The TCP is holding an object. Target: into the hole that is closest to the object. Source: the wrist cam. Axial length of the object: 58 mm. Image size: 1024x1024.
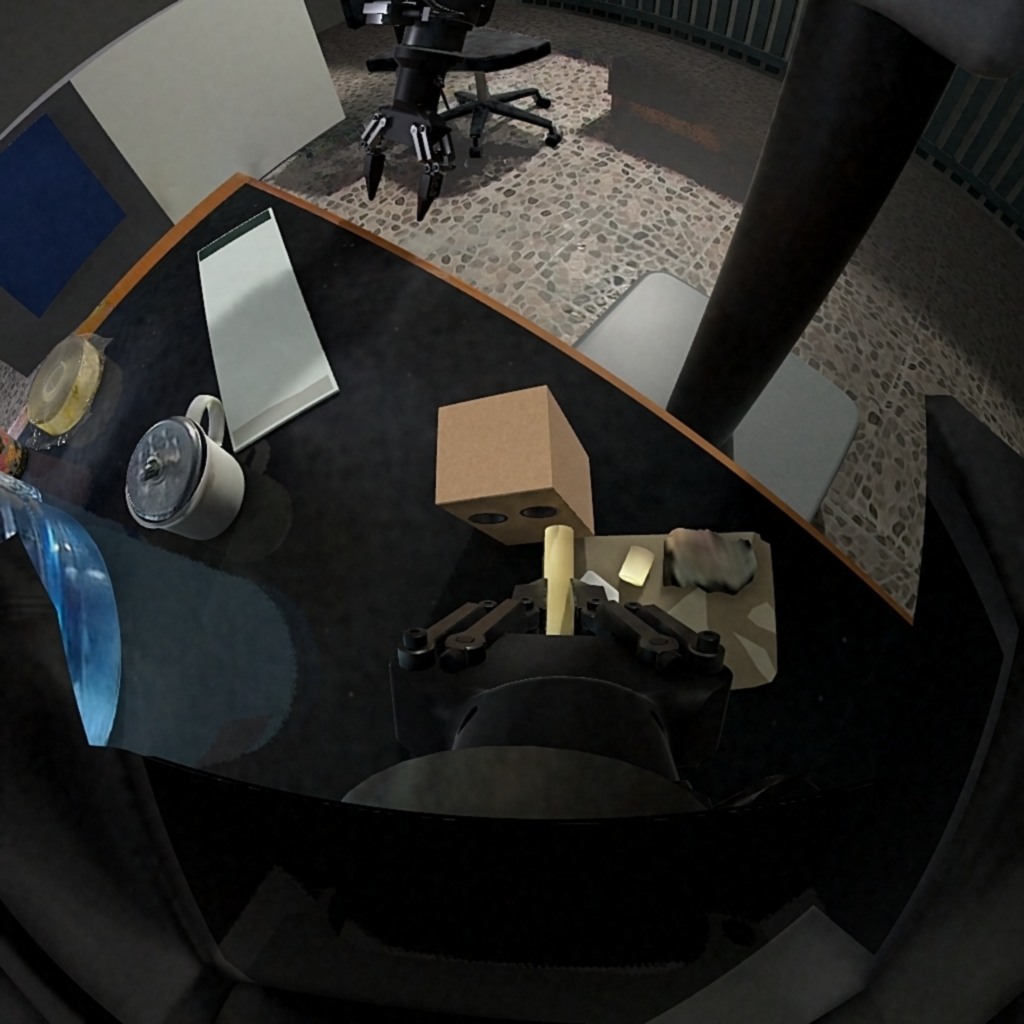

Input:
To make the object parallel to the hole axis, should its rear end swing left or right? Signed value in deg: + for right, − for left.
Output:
3

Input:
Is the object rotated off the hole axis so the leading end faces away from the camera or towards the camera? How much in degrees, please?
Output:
7 degrees away

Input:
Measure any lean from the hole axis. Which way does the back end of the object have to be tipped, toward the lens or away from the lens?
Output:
Away from the lens

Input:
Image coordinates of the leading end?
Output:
x=559, y=530

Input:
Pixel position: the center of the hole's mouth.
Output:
x=540, y=512

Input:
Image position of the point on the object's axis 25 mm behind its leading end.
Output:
x=558, y=579

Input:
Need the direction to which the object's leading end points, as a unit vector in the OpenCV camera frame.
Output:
[0.04, -0.91, 0.40]

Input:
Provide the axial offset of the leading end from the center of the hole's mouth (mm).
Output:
10

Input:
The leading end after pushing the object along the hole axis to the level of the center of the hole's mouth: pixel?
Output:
x=558, y=511

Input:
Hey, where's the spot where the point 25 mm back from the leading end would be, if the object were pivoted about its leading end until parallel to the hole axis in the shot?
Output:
x=561, y=580

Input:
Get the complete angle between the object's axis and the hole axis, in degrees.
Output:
8
